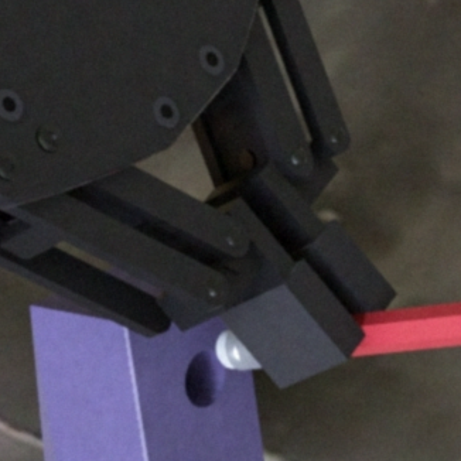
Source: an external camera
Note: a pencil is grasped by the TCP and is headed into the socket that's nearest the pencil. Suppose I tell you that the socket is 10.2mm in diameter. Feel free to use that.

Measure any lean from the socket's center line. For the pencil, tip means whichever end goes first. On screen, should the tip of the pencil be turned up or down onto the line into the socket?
up
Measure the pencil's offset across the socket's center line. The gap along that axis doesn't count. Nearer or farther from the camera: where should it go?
farther
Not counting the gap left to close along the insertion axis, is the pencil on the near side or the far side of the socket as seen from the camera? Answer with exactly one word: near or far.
near
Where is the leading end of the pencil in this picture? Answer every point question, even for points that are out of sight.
[225, 349]
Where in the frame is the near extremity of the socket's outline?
[185, 374]
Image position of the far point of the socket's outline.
[224, 382]
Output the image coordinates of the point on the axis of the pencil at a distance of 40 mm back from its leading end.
[408, 329]
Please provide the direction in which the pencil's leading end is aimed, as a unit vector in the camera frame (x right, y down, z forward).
[-0.81, 0.07, 0.59]
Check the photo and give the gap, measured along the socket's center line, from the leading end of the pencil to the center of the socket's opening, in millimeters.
7 mm
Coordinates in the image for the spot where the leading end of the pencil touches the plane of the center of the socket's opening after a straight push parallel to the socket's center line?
[194, 343]
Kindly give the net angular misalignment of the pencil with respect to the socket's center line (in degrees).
13 degrees
